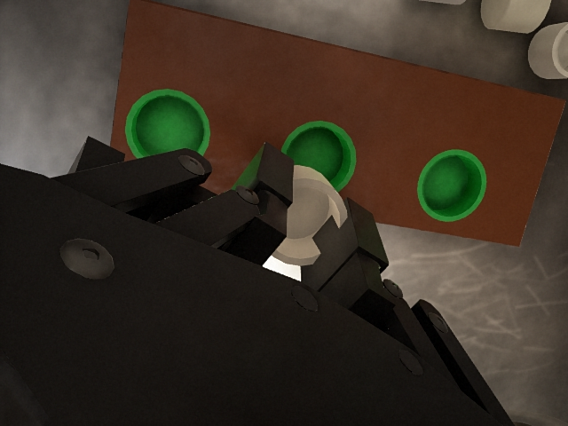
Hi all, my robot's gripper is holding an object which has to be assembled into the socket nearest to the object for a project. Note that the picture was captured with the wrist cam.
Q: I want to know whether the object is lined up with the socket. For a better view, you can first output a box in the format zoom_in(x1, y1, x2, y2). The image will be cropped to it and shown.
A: zoom_in(150, 70, 380, 300)
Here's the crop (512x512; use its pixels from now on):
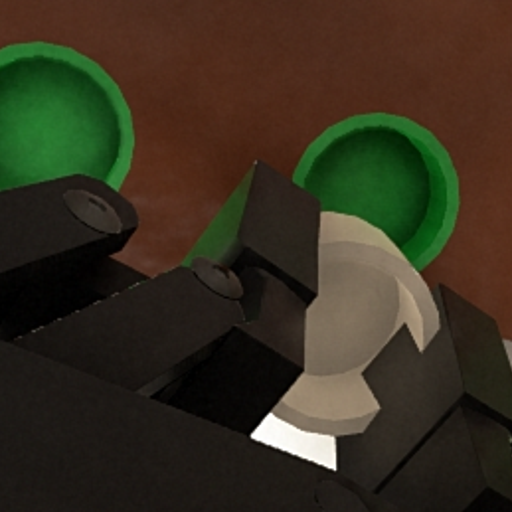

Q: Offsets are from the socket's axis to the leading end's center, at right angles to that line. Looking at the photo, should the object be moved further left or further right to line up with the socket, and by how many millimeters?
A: Further right, 12.1 mm

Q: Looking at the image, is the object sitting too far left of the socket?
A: Yes

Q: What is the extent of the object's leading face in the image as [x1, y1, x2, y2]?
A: [232, 211, 410, 382]

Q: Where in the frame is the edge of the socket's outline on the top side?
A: (376, 125)

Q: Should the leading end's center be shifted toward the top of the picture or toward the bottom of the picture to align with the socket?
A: Up

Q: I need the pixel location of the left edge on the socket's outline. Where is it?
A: (300, 202)

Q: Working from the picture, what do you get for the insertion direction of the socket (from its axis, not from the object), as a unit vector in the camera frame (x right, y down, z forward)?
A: [-0.15, -0.24, 0.96]

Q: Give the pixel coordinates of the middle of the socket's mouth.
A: (375, 201)

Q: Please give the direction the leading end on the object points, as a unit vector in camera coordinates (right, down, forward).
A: [-0.10, -0.29, 0.95]

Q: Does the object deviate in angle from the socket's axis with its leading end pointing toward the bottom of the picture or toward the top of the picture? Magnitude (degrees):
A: 3 degrees up

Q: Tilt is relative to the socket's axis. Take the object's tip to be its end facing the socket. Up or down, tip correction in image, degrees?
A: Down 3°

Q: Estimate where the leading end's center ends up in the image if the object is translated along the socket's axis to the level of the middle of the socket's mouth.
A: (282, 247)

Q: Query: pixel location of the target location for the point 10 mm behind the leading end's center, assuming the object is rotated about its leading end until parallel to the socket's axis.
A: (339, 322)

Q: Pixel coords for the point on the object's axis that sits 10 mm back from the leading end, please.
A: (334, 328)

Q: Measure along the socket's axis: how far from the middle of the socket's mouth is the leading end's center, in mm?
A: Unclear when looking along the axis: roughly 25 to 40 mm. A look from the side would help.

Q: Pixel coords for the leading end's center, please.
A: (321, 298)
